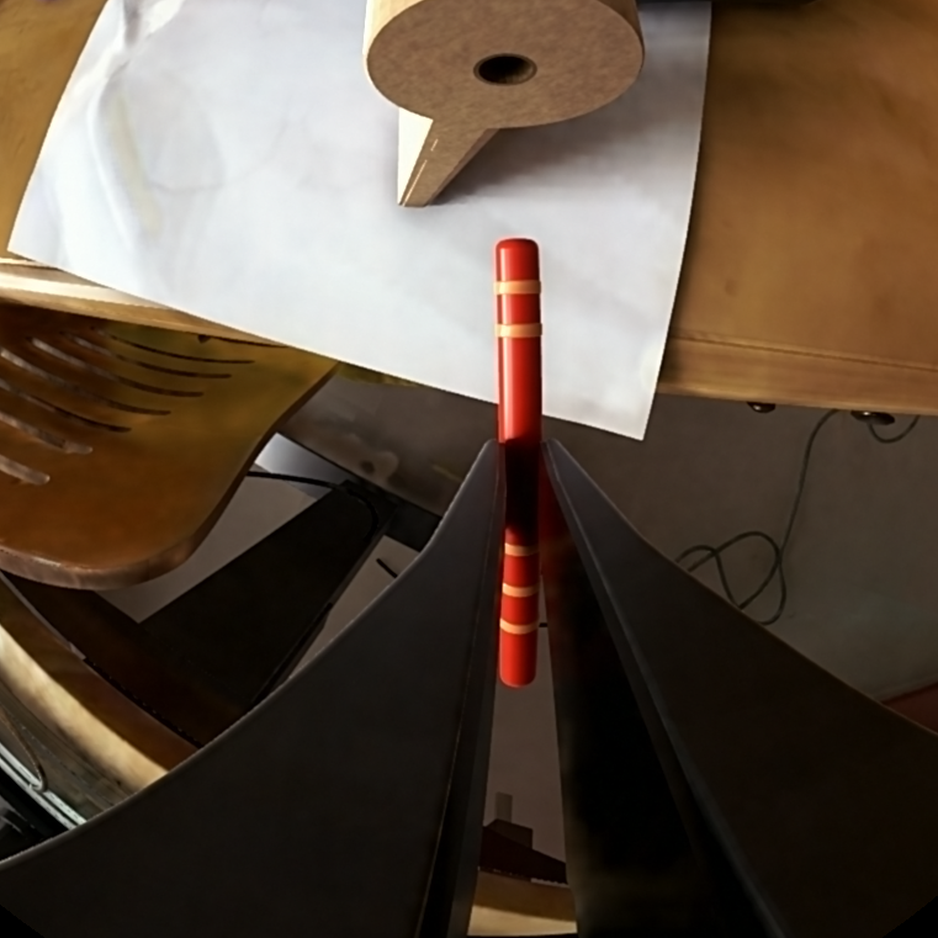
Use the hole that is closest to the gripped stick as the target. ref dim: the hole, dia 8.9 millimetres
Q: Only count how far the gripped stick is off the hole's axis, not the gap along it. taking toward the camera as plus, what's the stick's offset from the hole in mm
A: -6.5 mm
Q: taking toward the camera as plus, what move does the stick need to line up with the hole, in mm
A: +6.5 mm
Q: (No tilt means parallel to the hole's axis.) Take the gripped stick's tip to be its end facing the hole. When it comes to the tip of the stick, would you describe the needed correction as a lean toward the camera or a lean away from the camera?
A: Away
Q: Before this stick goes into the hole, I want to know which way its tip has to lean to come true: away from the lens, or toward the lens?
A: Away from the lens
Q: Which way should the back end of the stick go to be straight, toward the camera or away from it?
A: Toward the camera, by 6°.
